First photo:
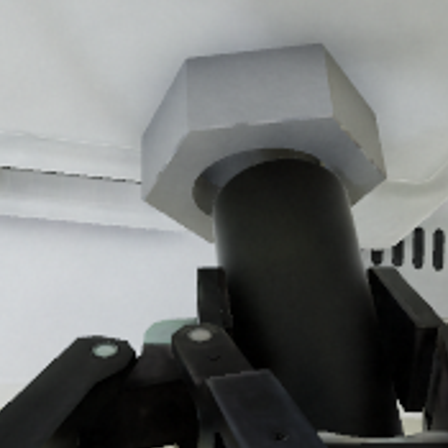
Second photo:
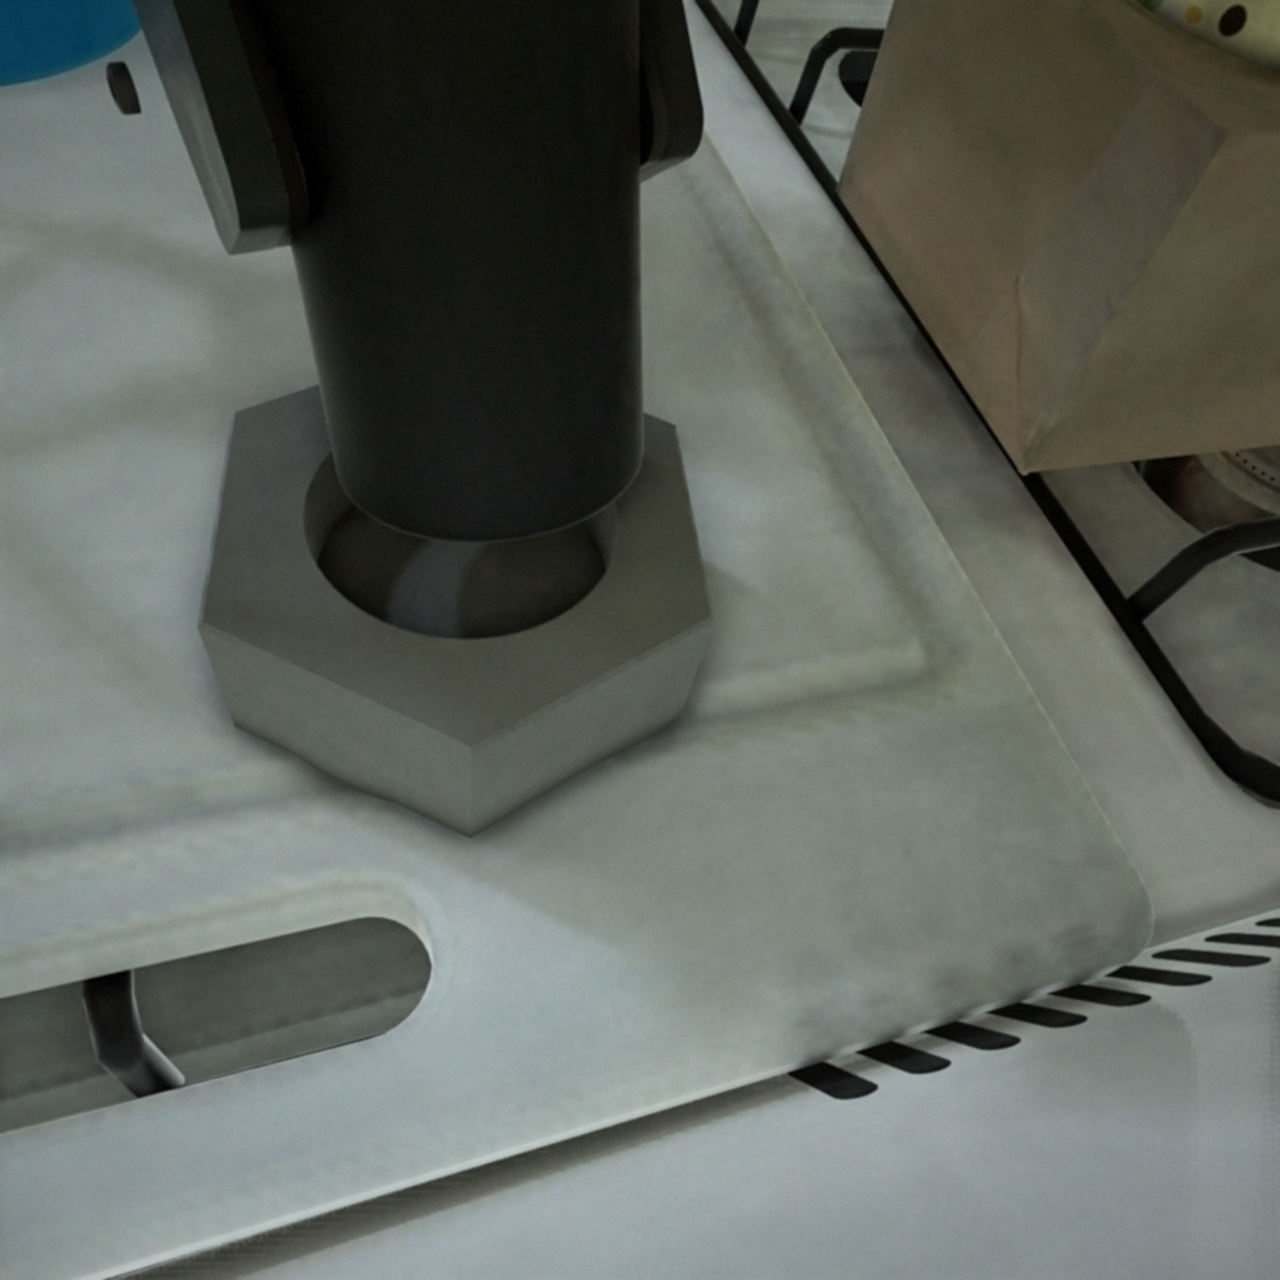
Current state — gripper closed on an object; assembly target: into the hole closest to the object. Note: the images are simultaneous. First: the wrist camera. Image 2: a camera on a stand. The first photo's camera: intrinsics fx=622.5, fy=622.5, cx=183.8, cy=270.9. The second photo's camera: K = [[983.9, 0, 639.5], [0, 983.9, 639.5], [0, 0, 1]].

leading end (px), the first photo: [278, 208]
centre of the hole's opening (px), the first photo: [261, 190]
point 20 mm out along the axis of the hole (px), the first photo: [267, 247]
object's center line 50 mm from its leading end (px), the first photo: [300, 343]
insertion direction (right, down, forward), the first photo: [-0.02, -0.90, 0.43]
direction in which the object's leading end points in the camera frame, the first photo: [-0.01, -0.75, 0.66]
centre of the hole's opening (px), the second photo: [465, 511]
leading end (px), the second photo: [493, 461]
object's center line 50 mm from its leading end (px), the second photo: [445, 42]
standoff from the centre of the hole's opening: 7.2 mm
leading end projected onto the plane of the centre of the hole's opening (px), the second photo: [492, 497]
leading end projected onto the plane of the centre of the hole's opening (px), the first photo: [276, 188]

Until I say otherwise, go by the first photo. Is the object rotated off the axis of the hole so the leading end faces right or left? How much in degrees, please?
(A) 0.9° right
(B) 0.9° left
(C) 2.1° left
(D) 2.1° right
C

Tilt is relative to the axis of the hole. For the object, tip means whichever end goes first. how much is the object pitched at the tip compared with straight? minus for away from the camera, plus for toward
-15.7°

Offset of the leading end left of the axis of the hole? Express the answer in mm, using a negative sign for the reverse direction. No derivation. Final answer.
-4.6

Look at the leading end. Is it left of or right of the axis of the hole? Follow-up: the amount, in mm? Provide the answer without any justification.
right, 4.6 mm

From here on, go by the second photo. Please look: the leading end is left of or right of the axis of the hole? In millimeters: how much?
right, 3.7 mm

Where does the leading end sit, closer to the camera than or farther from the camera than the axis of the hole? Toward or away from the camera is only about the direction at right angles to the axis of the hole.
farther

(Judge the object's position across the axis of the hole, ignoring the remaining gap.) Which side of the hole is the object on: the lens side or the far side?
the far side
